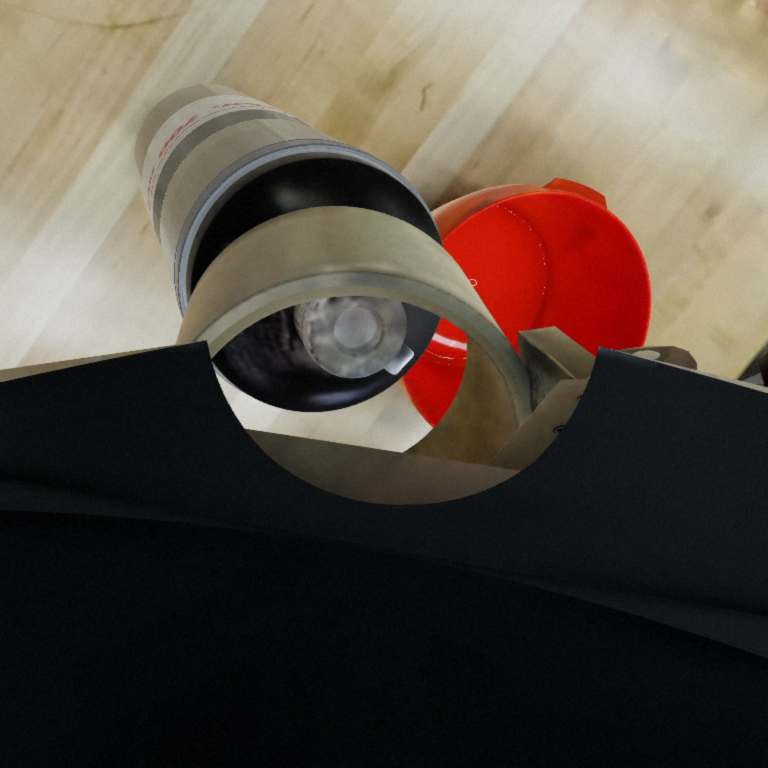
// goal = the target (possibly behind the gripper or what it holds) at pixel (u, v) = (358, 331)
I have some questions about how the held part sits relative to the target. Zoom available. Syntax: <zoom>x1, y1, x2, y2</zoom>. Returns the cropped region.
<zoom>140, 100, 560, 520</zoom>
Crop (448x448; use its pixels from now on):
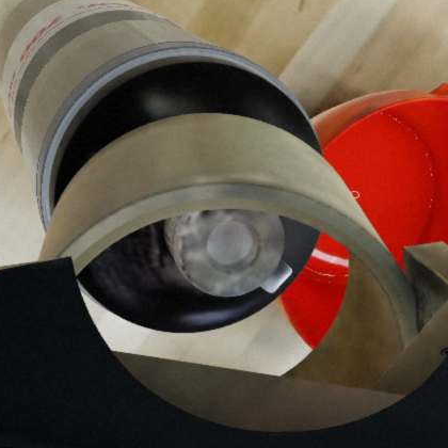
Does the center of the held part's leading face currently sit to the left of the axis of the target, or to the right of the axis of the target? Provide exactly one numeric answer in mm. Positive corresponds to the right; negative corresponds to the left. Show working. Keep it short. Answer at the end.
Leading end at (208, 272), target at (233, 247)
Gap along the axis ≈ 10.9 mm
Pushed straight on, it lands at (195, 254)
Its miss has a component of 38.5 px to the left
Scale that way ≈ 4.63 px/mm
Offset = 38.5 / 4.63 = 8.3 mm
=> -8.3
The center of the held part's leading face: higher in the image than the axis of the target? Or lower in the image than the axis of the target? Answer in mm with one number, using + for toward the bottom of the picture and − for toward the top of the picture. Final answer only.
0.8
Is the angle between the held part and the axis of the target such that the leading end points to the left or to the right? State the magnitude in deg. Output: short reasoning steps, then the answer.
Leading end at (208, 272)
30 mm back along its center line: (219, 338)
If it were straight, that would be at (252, 332)
The difference has a component of 32.1 px to the left
At about 5.71 px/mm, that's 32.1 / 5.71 = 5.6 mm
Its back end leans asin(5.6 / 30) = 11° that way, so its leading end points to the right
=> 11° right
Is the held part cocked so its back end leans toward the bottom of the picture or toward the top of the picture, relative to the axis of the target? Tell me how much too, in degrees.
1° down
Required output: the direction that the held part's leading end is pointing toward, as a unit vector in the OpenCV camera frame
[-0.11, -0.40, 0.91]
